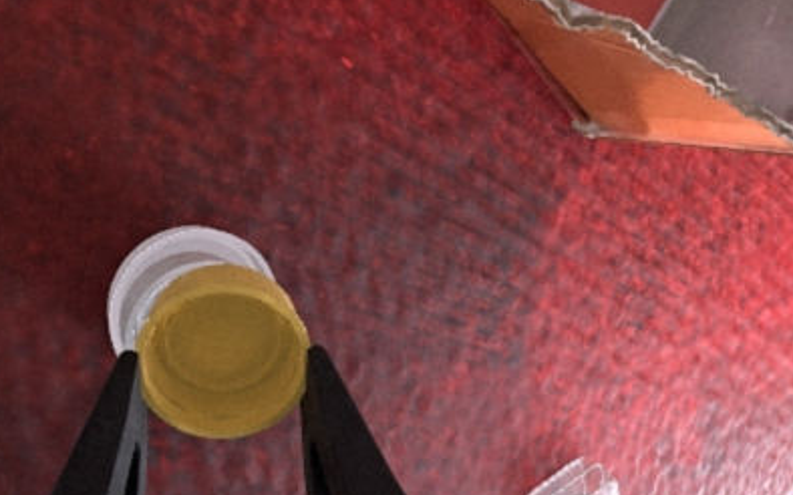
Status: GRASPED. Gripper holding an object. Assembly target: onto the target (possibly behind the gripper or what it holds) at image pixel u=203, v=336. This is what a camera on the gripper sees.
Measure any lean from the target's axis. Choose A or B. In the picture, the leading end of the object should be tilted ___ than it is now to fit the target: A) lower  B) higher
A
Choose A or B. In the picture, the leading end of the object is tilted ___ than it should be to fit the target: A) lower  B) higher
B
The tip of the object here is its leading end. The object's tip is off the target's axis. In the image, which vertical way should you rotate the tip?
Down
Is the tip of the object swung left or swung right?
It's swung right.
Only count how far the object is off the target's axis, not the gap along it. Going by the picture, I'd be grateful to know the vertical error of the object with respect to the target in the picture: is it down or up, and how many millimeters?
Up, 6 mm
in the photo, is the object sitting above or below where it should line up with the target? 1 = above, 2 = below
1
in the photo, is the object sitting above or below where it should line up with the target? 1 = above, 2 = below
1
